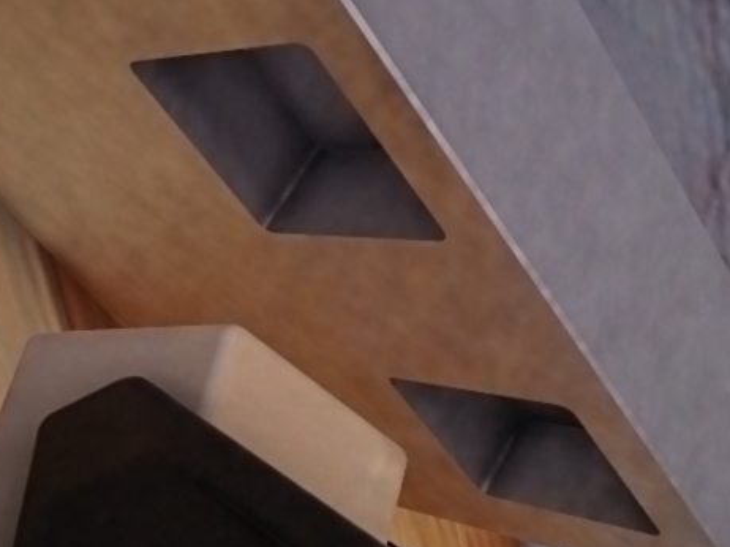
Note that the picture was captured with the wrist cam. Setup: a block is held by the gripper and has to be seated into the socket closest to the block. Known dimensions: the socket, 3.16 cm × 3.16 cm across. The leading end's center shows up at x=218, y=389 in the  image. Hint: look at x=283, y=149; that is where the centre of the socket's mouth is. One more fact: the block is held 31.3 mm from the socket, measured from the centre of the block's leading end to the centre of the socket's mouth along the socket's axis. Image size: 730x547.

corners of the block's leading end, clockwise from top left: x=24, y=327, x=241, y=317, x=416, y=452, x=202, y=443
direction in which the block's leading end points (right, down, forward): [0.30, -0.87, 0.38]
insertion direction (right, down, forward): [0.53, -0.77, 0.36]
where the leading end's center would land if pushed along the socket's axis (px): x=362, y=167
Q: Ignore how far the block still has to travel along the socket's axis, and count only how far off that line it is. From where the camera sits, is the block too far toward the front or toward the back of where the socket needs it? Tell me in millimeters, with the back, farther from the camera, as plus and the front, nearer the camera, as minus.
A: -6.6 mm
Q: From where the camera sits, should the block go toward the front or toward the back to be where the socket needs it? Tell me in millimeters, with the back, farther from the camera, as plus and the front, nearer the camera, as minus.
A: +6.6 mm
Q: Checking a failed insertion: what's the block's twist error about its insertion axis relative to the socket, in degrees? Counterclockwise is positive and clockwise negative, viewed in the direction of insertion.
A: -2.3°
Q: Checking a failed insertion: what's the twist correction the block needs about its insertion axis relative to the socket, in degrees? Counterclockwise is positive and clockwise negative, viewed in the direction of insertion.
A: 2.3°
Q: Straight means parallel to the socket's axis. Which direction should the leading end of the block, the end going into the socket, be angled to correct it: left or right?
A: right
